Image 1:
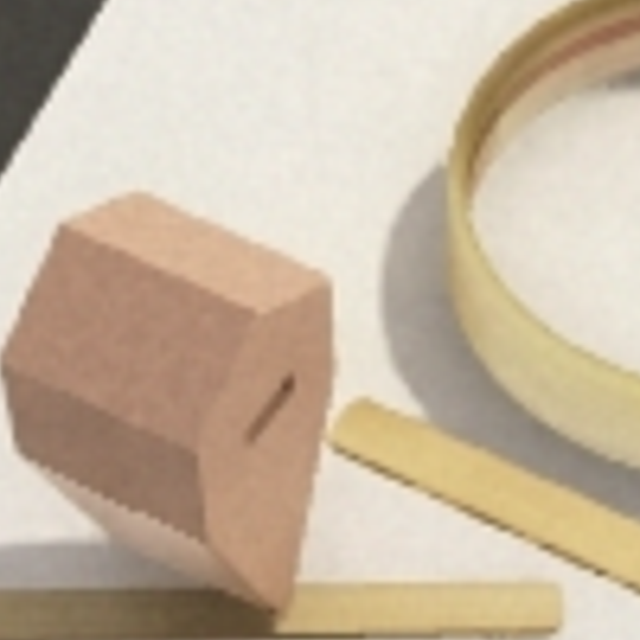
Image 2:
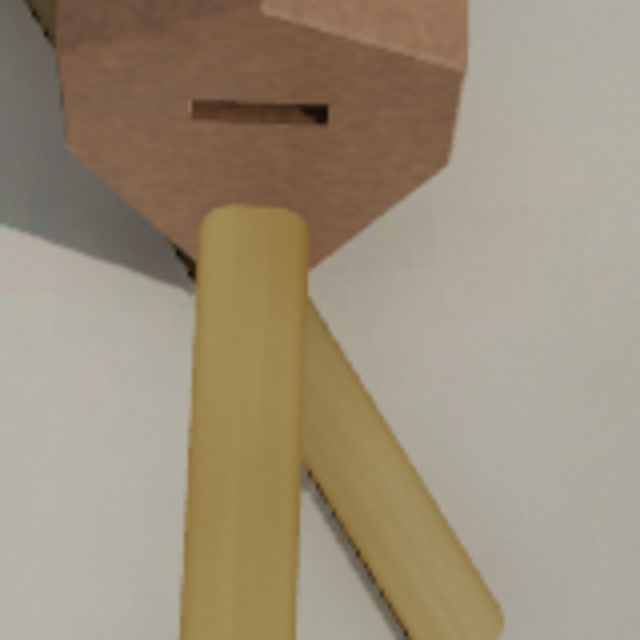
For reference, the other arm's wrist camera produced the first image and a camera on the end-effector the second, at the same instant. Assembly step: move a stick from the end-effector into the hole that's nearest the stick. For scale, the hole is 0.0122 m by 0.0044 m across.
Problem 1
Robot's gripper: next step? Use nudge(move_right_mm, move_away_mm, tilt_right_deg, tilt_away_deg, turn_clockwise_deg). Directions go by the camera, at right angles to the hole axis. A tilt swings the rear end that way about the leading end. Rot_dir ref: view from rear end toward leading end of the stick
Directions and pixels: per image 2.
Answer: nudge(0.0, 5.3, 0, 0, -2)
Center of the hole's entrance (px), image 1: [269, 411]
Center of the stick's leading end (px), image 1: [338, 419]
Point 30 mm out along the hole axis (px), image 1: [454, 497]
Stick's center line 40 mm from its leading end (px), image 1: [593, 537]
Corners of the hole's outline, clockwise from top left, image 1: [291, 371], [293, 391], [247, 451], [245, 431]
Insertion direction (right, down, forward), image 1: [-0.85, -0.45, 0.27]
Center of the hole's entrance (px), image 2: [259, 113]
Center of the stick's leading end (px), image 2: [255, 210]
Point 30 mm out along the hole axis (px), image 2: [245, 434]
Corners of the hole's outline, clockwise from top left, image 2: [190, 100], [328, 105], [327, 125], [191, 120]
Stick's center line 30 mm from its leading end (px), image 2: [241, 548]
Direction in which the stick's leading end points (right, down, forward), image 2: [0.06, -0.93, 0.37]
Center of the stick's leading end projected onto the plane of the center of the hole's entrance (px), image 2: [260, 88]
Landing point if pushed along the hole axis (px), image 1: [267, 386]
